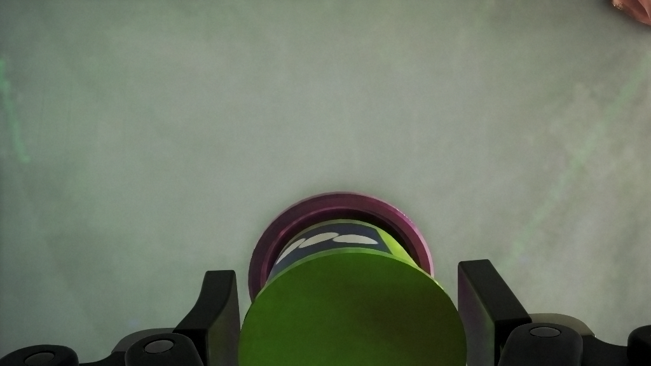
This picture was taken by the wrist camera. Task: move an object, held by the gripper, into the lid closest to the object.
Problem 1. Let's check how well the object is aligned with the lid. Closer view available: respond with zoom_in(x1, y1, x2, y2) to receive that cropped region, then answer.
zoom_in(190, 106, 450, 366)
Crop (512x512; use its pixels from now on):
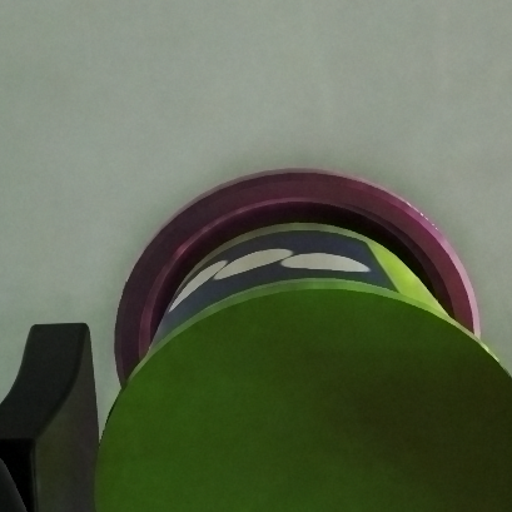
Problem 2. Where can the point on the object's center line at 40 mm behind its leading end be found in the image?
(302, 470)
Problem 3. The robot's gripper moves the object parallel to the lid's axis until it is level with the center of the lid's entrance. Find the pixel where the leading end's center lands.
(298, 339)
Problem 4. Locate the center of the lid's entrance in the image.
(297, 344)
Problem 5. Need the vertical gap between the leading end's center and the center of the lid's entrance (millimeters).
2.8 mm
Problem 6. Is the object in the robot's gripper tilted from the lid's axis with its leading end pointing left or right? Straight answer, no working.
right
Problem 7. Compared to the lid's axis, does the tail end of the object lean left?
yes
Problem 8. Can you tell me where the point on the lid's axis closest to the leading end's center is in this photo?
(297, 350)
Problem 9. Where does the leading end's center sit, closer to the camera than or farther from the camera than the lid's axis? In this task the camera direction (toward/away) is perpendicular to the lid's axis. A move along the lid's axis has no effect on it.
closer
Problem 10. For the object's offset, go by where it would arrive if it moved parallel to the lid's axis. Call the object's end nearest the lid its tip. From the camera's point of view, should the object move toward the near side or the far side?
Toward the far side.
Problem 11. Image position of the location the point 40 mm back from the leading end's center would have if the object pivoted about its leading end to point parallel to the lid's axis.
(310, 449)
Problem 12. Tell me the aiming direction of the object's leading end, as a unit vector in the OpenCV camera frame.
[0.01, -0.21, 0.98]
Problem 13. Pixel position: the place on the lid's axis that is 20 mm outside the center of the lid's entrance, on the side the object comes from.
(301, 390)
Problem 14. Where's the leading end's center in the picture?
(299, 345)
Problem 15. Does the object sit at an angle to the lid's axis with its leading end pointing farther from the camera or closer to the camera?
closer
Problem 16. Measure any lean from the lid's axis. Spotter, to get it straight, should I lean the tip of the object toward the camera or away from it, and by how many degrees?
Away from the camera, 3°
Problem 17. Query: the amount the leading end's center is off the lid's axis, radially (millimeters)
0.8 mm
